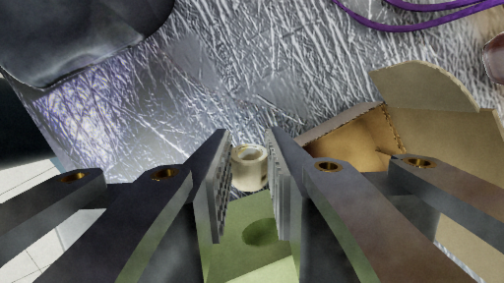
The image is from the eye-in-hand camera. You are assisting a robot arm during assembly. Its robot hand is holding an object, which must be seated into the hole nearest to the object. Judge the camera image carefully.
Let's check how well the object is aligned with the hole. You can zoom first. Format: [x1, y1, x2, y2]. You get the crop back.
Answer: [190, 110, 330, 250]
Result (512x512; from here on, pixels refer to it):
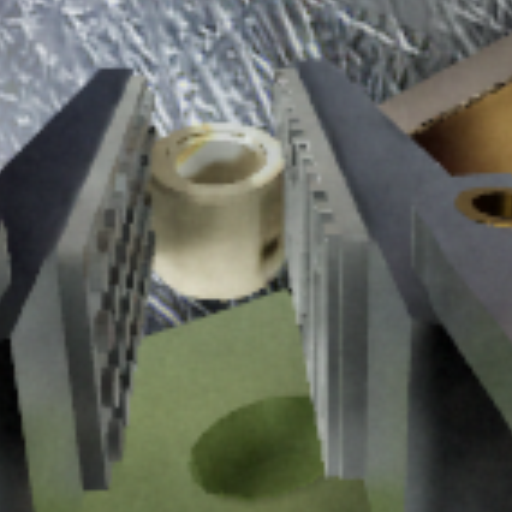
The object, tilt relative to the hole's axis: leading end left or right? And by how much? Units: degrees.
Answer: Left, 11°
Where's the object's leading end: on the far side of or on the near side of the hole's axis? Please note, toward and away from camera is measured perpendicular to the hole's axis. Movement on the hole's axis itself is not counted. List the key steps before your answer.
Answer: Leading end at (219, 255), hole at (269, 442)
Gap along the axis ≈ 26.3 mm
Pushed straight in, it lands at (265, 423)
Its miss has a component of 19.1 px to the far side
Scale that way ≈ 3.93 px/mm
Offset = 19.1 / 3.93 = 4.9 mm
So: Far side
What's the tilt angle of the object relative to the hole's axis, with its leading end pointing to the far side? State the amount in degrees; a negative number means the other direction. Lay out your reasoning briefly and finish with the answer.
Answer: If it were straight, the object would be seen about 72° from end-on
It's seen about 50° from end-on
Its rear end leans 72 - 50 = 22° to the near side, so its leading end points to the far side
So: 22
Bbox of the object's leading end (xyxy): [151, 215, 287, 303]
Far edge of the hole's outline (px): (257, 400)
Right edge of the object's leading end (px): (285, 246)
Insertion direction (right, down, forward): [0.25, 0.96, 0.15]
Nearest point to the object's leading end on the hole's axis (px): (221, 267)
